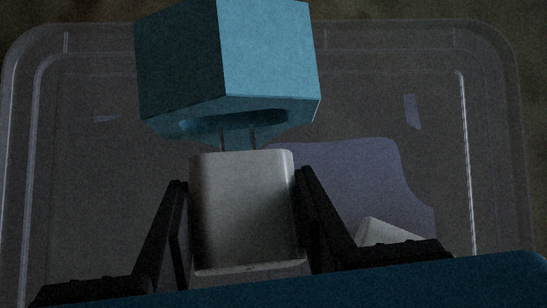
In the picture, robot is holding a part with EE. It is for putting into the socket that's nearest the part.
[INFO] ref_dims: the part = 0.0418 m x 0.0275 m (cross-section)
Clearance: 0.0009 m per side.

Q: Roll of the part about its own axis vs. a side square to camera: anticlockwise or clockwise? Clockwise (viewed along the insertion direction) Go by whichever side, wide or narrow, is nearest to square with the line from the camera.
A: clockwise

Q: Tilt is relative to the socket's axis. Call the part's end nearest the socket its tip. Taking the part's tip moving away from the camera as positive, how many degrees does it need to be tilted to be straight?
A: -9°

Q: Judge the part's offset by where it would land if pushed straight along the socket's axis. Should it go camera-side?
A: Yes.

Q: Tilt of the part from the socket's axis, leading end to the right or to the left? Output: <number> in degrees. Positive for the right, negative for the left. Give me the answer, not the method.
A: 0

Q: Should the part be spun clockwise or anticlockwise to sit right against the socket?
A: anticlockwise

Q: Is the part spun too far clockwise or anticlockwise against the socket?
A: clockwise

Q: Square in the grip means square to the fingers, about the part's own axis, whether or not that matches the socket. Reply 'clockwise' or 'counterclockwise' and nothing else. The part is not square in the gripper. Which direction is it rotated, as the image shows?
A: clockwise

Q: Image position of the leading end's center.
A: (235, 125)

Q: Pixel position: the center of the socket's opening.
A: (235, 121)

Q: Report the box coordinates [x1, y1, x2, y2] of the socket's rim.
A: [178, 108, 289, 133]

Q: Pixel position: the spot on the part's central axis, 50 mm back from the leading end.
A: (247, 245)

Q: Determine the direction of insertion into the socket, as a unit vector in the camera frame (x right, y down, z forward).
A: [-0.12, -0.98, 0.16]

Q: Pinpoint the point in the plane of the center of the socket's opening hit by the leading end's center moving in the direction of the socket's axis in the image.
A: (235, 125)
